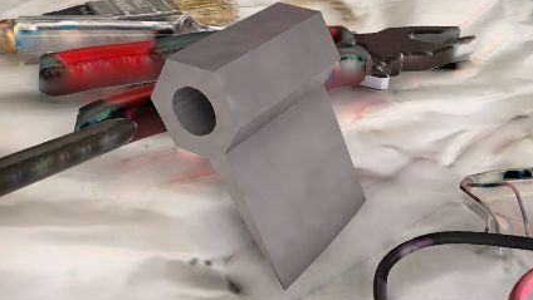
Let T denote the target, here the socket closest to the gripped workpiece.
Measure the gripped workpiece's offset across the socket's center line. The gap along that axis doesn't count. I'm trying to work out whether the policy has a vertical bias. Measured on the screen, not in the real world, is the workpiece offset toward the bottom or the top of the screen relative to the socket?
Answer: Top
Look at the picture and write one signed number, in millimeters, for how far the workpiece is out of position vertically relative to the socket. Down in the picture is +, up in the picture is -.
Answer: -3.8 mm
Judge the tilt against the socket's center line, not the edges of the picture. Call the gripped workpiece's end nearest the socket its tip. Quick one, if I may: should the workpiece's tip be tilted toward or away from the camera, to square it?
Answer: Toward
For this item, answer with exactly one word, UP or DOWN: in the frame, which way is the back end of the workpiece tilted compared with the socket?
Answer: UP
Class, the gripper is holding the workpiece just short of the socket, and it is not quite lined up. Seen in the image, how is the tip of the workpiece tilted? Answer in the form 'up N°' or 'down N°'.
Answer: down 6°
